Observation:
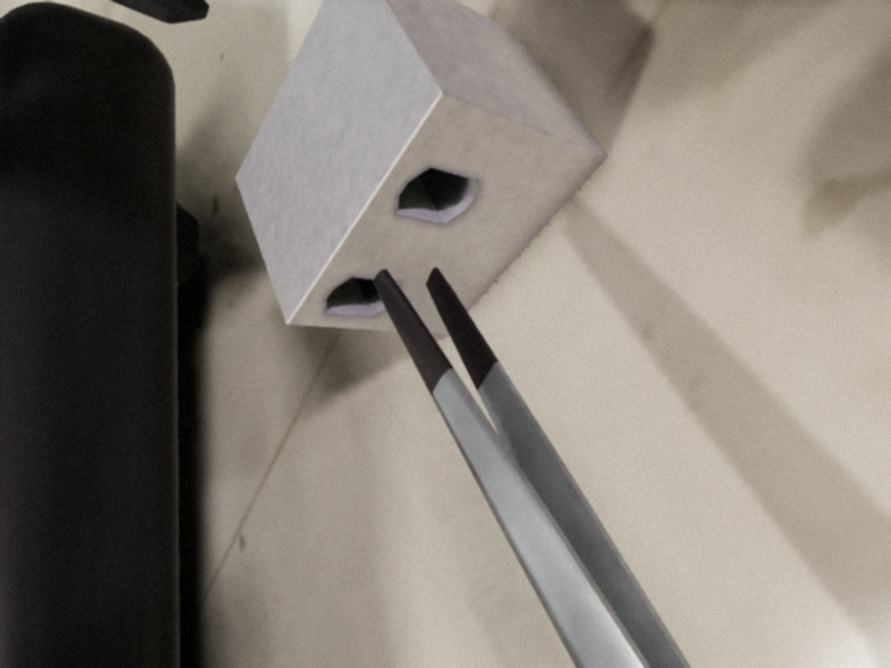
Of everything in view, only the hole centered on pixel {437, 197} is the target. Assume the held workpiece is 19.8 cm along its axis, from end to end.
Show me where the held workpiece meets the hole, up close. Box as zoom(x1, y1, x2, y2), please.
zoom(180, 110, 570, 500)
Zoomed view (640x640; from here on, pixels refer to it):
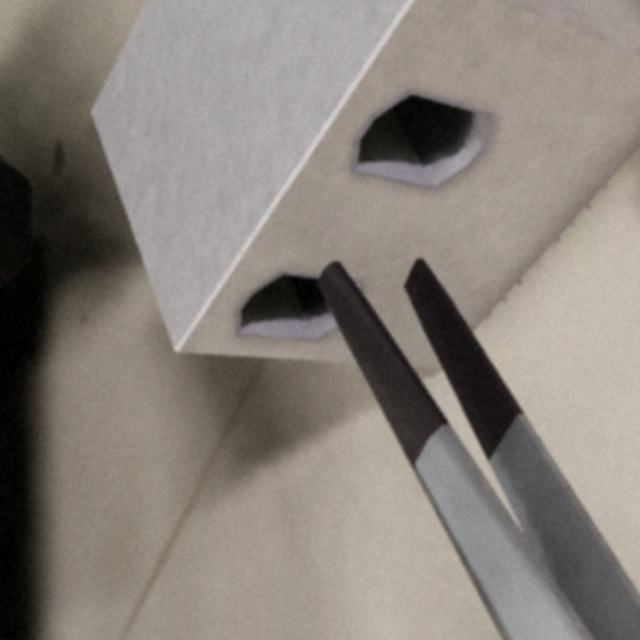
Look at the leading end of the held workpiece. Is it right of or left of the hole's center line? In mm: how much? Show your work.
Leading end at [372, 273], hole at [423, 143]
Gap along the axis ≈ 12.6 mm
Pushed straight in, it lands at [340, 207]
Its miss has a component of 103.1 px left
Scale that way ≈ 7.16 px/mm
Offset = 103.1 / 7.16 = 14.4 mm
Answer: 14.4 mm left
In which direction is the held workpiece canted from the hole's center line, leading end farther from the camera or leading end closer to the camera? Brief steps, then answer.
Leading end at [372, 273]
30 mm back along its center line: [470, 443]
If it were straight, that would be at [460, 456]
The difference has a component of 6.3 px closer to the camera
At about 3.37 px/mm, that's 6.3 / 3.37 = 1.9 mm
Its tail end leans asin(1.9 / 30) = 4° that way, so its leading end points farther from the camera
Answer: farther
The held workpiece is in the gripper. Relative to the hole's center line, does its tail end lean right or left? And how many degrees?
4° right
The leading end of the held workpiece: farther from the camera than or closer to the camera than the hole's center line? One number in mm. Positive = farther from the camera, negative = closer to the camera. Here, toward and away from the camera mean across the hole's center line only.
4.1
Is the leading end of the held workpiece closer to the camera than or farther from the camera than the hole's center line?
farther
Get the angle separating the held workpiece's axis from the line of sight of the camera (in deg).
52
